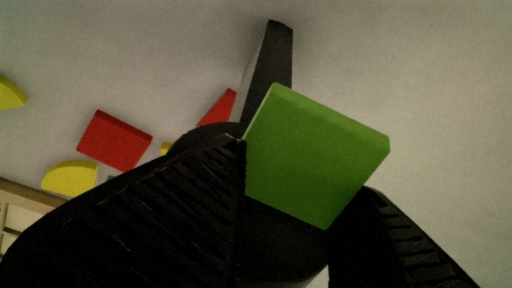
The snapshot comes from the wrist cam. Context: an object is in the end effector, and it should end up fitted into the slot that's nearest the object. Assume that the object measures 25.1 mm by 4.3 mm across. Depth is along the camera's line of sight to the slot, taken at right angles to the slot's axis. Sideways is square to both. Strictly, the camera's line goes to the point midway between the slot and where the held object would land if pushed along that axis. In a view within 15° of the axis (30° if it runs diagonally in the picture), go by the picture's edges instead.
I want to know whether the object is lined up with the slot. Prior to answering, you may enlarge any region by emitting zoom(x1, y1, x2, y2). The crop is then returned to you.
zoom(130, 28, 390, 288)
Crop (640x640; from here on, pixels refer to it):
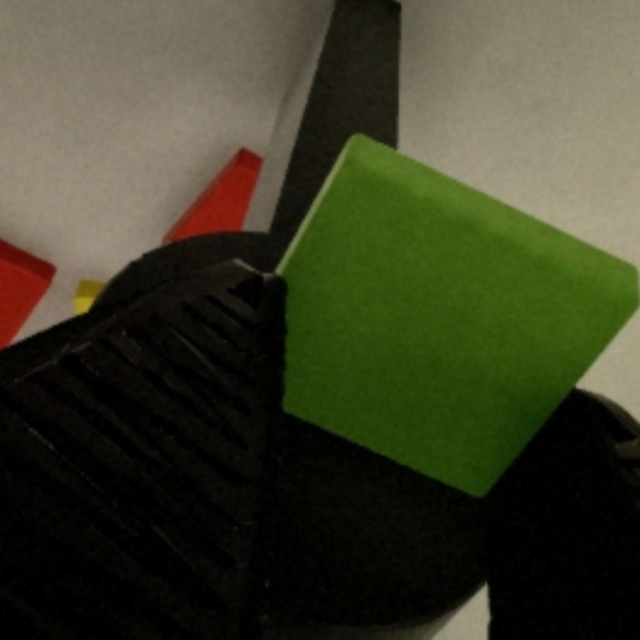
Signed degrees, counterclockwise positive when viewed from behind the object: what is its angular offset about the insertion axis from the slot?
-5.3
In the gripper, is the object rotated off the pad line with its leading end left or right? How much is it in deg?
0.0 deg
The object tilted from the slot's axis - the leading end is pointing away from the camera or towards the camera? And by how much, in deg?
towards, 5.5 deg
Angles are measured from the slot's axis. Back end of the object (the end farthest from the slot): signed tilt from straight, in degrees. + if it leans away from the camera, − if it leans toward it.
5.5°
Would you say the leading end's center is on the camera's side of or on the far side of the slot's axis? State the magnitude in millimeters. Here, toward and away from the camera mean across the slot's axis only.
camera's side, 5.2 mm
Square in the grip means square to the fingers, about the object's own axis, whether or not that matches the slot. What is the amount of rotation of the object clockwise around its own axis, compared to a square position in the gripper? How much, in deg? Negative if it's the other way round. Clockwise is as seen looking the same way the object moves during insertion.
7.3
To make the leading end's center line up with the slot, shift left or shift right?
left
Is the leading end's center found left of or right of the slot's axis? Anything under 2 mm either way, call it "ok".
right
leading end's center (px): (355, 426)
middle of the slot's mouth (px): (311, 407)
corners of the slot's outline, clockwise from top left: (183, 335), (440, 429), (438, 478), (170, 383)
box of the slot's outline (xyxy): [170, 335, 440, 478]
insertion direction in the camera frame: [-0.38, 0.64, 0.67]
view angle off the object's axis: 49.1 deg
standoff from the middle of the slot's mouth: 6.8 mm
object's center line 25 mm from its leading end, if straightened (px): (492, 236)
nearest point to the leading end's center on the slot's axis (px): (339, 364)
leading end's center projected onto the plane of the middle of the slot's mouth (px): (325, 468)
